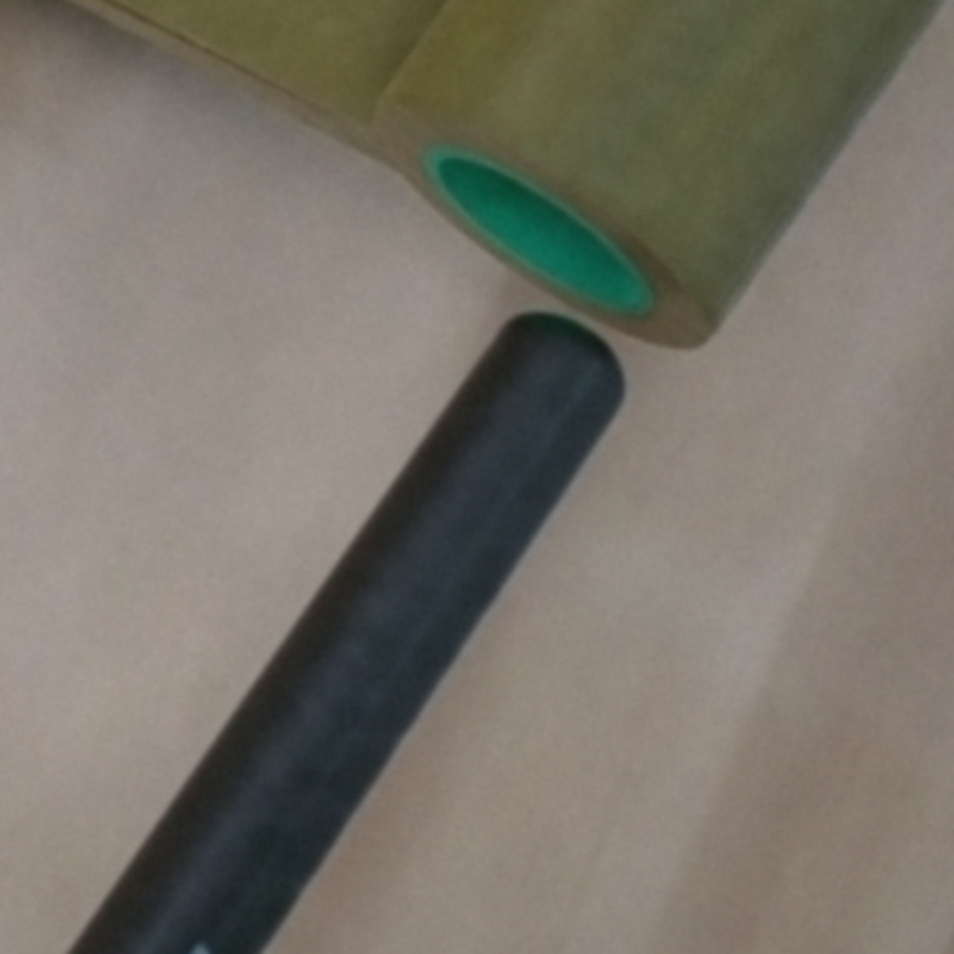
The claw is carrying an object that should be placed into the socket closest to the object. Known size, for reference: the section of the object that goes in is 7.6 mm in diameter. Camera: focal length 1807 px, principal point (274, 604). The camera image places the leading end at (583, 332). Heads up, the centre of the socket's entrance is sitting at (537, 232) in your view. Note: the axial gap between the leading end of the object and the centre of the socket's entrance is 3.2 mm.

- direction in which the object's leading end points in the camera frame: [0.56, -0.82, 0.14]
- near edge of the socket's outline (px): (553, 203)
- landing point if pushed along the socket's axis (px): (621, 279)
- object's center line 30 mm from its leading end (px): (238, 845)

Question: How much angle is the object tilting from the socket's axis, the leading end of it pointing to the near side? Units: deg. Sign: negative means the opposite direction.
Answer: -8

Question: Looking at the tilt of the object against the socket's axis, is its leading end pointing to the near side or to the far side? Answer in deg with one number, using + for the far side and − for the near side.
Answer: 8
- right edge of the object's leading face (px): (642, 372)
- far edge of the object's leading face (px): (568, 352)

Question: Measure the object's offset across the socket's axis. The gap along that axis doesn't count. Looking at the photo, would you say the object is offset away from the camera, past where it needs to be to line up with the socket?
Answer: No

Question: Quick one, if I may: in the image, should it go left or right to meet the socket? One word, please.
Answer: left
